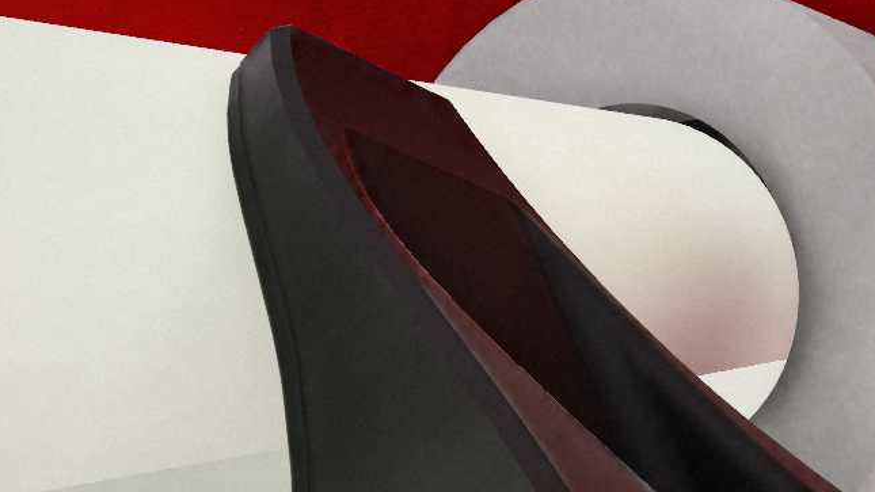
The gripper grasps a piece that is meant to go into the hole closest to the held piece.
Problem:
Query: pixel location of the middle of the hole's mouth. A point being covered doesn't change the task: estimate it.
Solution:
[627, 275]
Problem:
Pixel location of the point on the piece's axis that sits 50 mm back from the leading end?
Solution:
[445, 299]
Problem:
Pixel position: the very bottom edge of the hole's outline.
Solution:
[630, 452]
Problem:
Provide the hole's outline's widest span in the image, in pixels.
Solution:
347 px
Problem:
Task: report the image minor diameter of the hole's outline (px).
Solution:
308 px
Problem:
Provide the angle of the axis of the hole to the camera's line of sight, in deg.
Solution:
27°
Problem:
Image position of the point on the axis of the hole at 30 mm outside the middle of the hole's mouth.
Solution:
[519, 276]
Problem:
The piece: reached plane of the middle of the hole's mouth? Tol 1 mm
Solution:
yes
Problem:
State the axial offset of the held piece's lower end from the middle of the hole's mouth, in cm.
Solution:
0.04 cm
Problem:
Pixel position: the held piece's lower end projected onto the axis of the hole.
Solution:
[626, 275]
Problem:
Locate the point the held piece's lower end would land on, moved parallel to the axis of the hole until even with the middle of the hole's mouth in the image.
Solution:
[642, 288]
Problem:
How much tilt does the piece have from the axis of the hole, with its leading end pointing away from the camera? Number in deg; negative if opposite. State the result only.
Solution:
0
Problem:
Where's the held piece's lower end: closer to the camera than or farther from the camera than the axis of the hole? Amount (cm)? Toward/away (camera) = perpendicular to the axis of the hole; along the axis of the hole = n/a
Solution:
closer, 0.24 cm
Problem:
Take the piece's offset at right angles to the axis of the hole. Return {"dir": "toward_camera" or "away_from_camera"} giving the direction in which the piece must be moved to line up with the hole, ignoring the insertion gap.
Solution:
{"dir": "away_from_camera"}
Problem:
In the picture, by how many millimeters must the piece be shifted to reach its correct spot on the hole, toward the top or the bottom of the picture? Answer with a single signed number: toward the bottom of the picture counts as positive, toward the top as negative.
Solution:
-1.9 mm
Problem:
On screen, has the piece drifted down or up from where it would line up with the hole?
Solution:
Down
